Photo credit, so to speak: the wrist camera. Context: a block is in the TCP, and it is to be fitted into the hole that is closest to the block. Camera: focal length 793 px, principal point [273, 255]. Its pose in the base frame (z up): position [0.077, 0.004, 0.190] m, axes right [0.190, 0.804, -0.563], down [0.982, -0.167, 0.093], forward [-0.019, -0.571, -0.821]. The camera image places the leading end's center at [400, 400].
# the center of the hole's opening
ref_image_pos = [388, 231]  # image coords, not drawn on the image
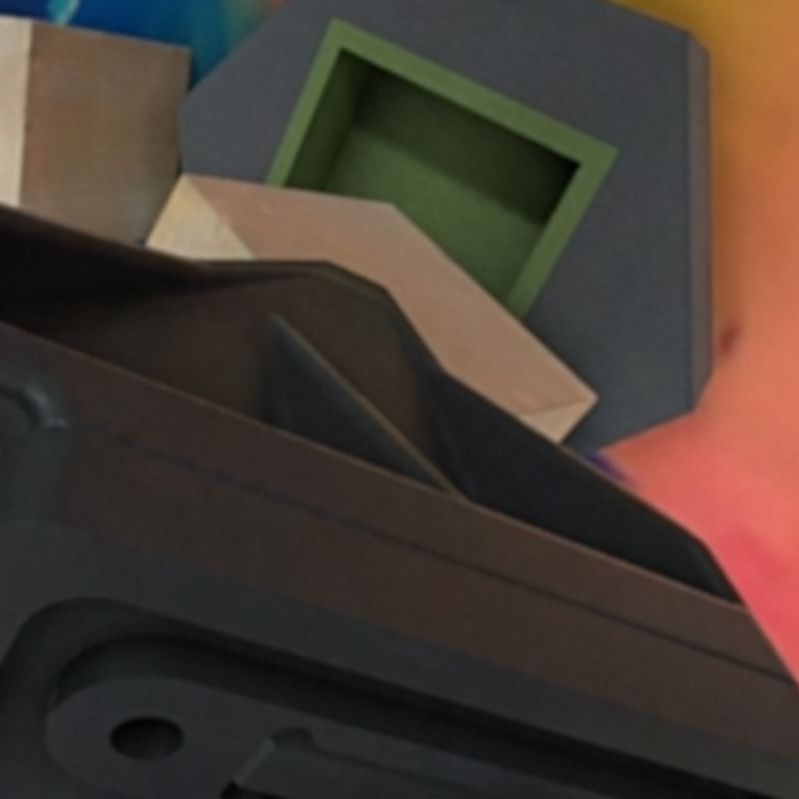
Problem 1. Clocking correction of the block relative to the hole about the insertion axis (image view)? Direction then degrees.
CCW 9 deg
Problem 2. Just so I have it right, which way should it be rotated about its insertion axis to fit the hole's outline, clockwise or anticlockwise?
Anticlockwise
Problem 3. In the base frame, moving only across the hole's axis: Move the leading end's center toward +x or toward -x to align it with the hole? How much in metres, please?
-x, 0.0353 m
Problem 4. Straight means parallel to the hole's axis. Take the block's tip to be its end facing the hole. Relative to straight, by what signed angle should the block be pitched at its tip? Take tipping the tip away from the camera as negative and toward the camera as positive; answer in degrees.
-6°
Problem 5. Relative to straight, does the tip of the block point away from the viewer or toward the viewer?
toward
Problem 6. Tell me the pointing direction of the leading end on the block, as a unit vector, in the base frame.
[0.16, 0.14, -0.98]
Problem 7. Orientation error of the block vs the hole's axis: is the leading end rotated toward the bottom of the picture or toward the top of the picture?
down
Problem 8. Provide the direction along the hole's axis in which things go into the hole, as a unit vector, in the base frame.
[0.00, 0.00, -1.00]
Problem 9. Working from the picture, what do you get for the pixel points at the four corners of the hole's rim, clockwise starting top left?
[340, 45], [582, 162], [438, 421], [242, 282]
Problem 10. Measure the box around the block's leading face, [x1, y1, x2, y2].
[260, 203, 599, 605]
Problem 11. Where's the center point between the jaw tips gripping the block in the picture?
[252, 422]
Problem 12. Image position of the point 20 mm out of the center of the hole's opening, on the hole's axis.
[343, 237]
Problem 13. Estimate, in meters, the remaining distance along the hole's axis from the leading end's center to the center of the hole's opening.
0.0077 m
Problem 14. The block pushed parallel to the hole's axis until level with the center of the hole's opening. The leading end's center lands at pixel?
[416, 391]
